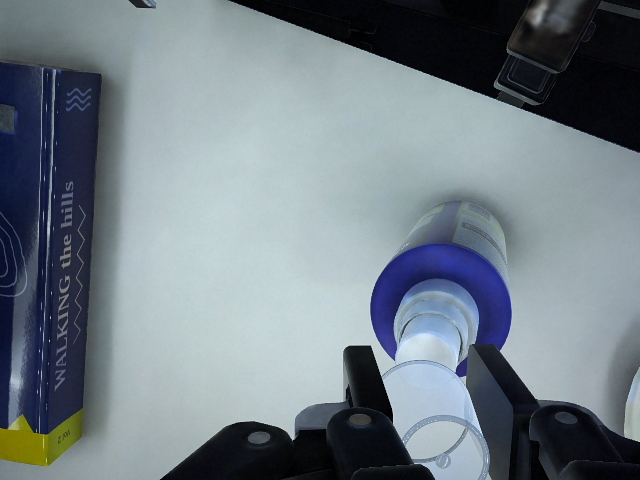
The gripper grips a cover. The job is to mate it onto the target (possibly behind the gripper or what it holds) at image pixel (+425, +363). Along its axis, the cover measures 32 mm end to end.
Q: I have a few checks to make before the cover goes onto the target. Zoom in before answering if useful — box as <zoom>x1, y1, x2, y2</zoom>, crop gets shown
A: <zoom>300, 230, 550, 480</zoom>
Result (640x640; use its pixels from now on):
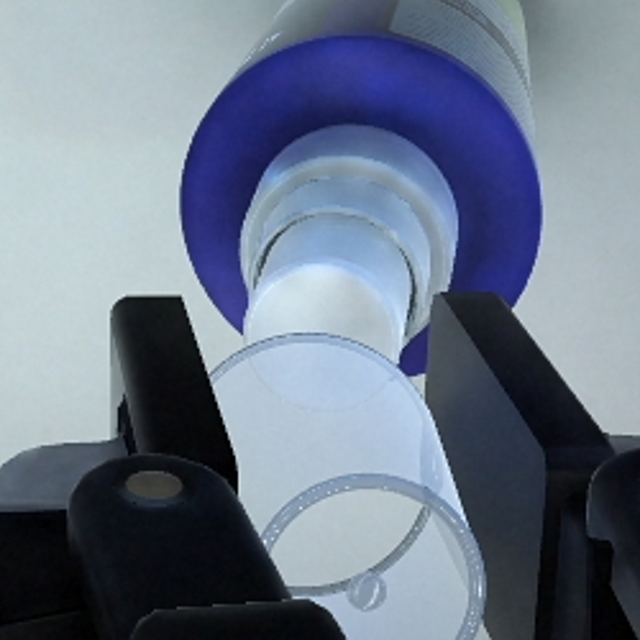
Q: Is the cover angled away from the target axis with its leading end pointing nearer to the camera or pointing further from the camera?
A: Further
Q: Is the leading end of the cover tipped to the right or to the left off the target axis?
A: Left
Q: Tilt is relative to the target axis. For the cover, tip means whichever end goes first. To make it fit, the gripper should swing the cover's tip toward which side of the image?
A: Right
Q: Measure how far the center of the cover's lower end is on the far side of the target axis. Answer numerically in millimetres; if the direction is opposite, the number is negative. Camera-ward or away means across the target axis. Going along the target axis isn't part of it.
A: 1.7
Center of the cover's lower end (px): (305, 463)
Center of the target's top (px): (320, 340)
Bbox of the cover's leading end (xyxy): [171, 331, 439, 594]
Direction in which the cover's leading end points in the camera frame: [-0.01, -0.07, 1.00]
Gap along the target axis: 28.3 mm
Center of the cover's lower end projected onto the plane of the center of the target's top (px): (331, 358)
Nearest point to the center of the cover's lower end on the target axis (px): (292, 442)
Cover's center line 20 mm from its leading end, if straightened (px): (280, 560)
